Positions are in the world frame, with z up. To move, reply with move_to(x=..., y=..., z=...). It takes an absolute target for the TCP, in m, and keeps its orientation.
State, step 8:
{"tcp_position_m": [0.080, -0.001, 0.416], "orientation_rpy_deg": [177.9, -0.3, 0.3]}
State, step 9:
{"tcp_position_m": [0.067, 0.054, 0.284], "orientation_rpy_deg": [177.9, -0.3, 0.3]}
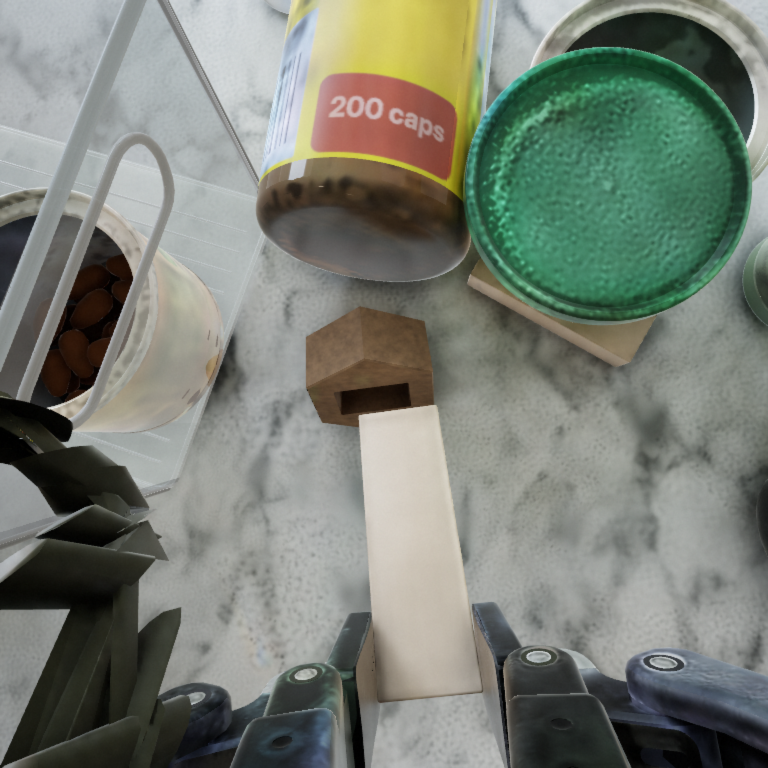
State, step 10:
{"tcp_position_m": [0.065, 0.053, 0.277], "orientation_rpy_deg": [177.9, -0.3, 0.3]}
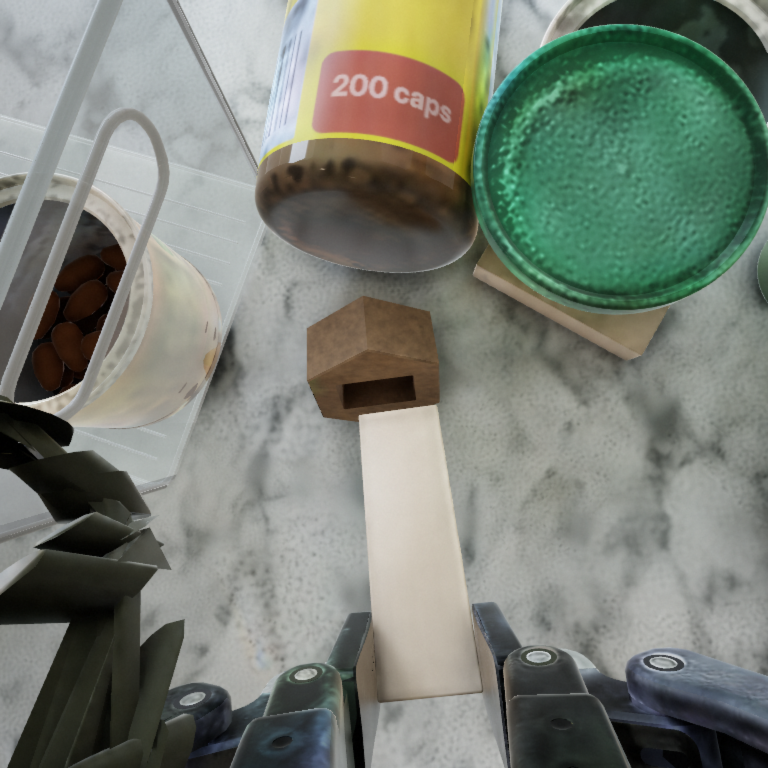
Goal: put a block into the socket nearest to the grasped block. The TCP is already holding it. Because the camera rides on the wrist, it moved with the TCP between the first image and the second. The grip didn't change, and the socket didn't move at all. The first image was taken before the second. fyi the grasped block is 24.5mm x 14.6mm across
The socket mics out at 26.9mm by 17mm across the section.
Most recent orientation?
[177.9, -0.3, 0.3]

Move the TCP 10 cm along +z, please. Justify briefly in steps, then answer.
Now at [0.065, 0.053, 0.277]
Move by [0.000, 0.000, 0.100]
x: 0.065 + 0.000 = 0.065
y: 0.053 + 0.000 = 0.053
z: 0.277 + 0.100 = 0.377
So: move_to(x=0.065, y=0.053, z=0.377)
